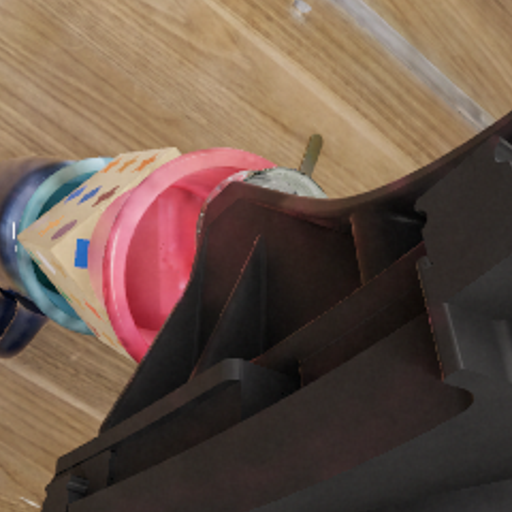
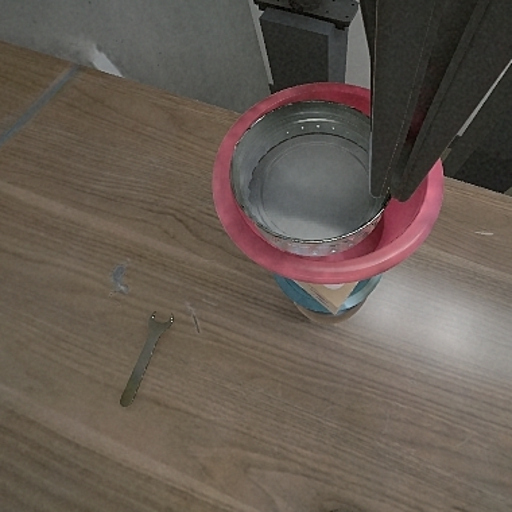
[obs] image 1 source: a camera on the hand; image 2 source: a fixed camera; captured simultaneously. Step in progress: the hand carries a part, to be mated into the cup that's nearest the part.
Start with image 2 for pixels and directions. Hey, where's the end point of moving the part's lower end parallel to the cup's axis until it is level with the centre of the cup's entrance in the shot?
(317,197)

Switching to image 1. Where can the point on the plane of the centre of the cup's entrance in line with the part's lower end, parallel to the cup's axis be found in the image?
(244,234)

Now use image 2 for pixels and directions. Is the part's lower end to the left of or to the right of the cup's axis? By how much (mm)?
Left, 4 mm

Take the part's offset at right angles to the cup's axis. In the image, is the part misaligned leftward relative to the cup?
Yes

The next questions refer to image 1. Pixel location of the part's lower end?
(252,235)

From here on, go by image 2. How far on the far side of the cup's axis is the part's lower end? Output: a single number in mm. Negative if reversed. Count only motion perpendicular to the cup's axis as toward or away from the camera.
-12

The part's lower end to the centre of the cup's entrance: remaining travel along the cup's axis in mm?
4 mm

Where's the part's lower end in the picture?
(317,190)

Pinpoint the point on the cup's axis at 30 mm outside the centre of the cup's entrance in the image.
(330,82)

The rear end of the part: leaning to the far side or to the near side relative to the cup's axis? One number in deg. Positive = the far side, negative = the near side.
0

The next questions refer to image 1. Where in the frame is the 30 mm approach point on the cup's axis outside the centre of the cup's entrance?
(285,284)

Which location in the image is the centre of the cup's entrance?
(226,272)

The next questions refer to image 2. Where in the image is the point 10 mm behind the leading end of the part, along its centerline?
(315,171)

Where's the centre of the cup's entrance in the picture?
(329,162)
